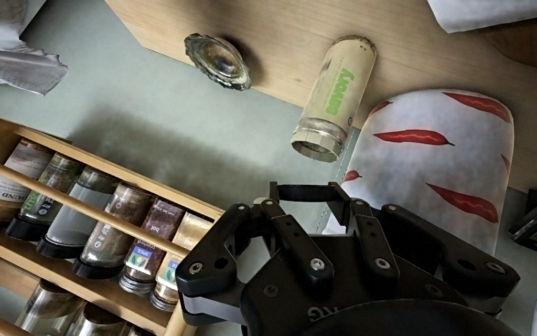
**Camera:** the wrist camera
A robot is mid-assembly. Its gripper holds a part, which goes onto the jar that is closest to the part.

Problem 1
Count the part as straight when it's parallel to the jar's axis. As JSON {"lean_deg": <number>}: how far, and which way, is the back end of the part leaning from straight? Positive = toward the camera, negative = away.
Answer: {"lean_deg": -9}
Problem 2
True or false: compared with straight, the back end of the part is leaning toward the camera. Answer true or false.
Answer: false
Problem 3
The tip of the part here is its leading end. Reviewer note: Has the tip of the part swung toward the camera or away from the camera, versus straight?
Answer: The tip has swung 9° toward the camera.
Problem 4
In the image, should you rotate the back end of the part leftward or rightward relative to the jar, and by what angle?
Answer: Leftward, 21°
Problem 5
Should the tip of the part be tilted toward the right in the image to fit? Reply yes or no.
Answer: yes
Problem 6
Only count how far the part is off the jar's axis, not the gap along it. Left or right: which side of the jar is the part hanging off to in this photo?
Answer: right
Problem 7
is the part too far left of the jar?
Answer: no
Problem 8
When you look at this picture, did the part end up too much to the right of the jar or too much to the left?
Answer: right
